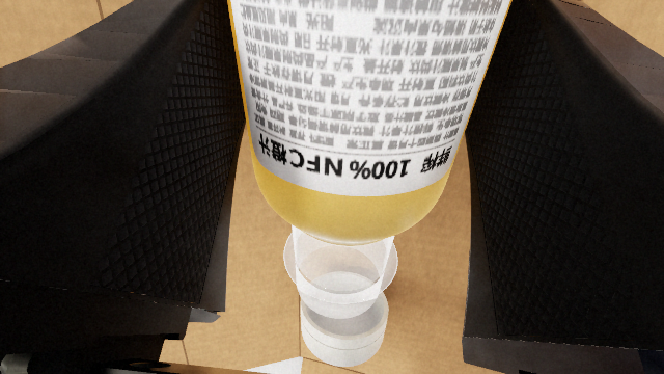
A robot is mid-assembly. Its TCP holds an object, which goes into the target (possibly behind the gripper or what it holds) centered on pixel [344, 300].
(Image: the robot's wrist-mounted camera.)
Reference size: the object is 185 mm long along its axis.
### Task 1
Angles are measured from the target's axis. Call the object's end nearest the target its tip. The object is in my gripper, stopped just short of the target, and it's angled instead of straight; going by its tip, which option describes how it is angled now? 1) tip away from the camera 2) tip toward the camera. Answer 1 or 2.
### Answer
1

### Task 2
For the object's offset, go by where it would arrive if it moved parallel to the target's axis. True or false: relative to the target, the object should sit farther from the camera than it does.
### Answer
True

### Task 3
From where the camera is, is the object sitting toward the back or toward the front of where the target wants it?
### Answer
front
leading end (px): (338, 277)
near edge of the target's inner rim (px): (342, 335)
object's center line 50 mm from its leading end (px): (347, 177)
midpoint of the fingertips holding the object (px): (361, 19)
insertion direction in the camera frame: [-0.05, 0.92, 0.39]
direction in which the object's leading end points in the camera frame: [-0.04, 0.80, 0.60]
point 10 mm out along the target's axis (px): (346, 283)
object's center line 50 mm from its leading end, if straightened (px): (347, 160)
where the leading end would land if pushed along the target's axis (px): (335, 310)
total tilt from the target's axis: 13.9 degrees
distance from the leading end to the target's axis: 6.8 mm
